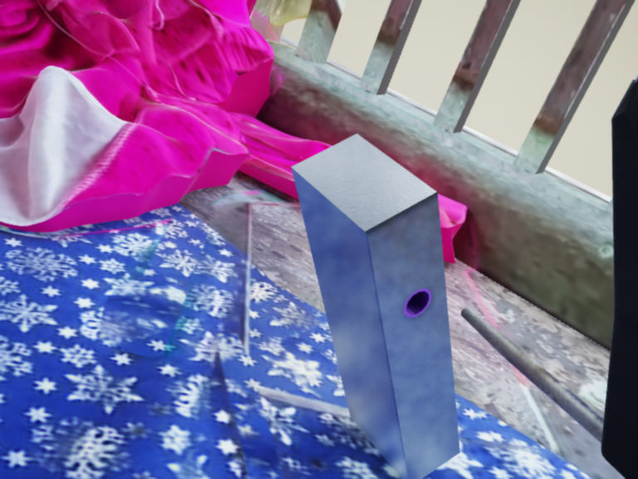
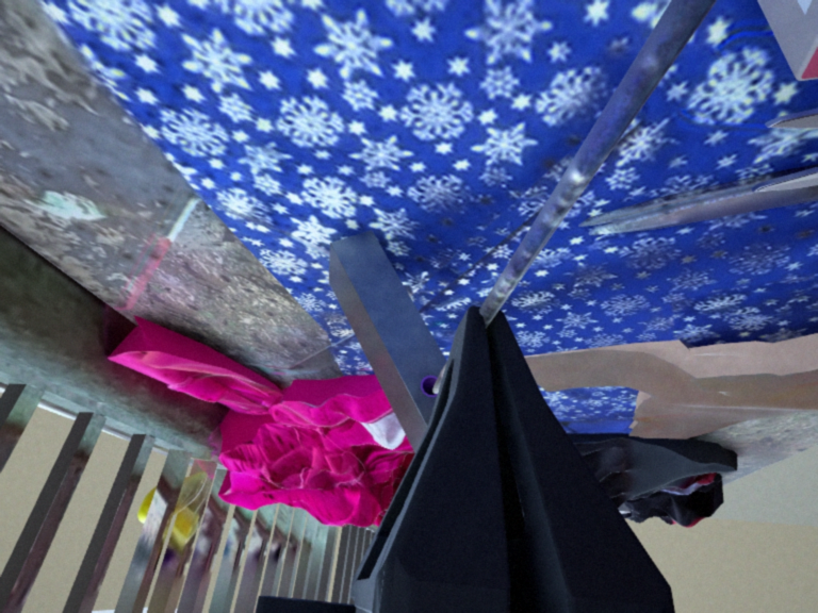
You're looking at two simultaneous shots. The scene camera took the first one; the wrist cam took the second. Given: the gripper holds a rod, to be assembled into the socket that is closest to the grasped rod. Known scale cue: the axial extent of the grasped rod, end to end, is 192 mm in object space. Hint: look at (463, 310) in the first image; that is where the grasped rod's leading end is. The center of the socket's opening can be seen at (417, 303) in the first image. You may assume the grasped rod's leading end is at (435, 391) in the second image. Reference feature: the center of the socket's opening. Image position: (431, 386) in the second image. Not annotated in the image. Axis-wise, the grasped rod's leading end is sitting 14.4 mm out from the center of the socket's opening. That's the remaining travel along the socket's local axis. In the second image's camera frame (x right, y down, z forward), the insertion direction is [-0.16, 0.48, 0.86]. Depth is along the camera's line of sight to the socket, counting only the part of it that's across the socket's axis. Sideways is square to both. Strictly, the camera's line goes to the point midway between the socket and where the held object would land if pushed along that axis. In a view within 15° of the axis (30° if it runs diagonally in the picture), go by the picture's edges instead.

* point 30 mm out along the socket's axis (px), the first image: (488, 368)
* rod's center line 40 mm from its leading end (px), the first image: (574, 407)
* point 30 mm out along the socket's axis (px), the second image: (447, 360)
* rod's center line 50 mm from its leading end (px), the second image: (469, 338)
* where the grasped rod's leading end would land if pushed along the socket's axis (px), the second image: (428, 401)
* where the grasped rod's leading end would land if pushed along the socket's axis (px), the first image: (429, 281)
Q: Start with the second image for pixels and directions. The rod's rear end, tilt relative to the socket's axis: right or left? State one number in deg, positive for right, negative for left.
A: 0
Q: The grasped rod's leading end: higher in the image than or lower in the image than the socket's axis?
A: lower
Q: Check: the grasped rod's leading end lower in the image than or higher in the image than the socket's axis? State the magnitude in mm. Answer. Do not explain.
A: lower, 7.1 mm
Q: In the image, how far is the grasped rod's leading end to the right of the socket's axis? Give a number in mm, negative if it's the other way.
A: -1.7
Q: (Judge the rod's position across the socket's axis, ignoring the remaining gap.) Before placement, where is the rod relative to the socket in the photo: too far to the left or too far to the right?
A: It's too far to the left.
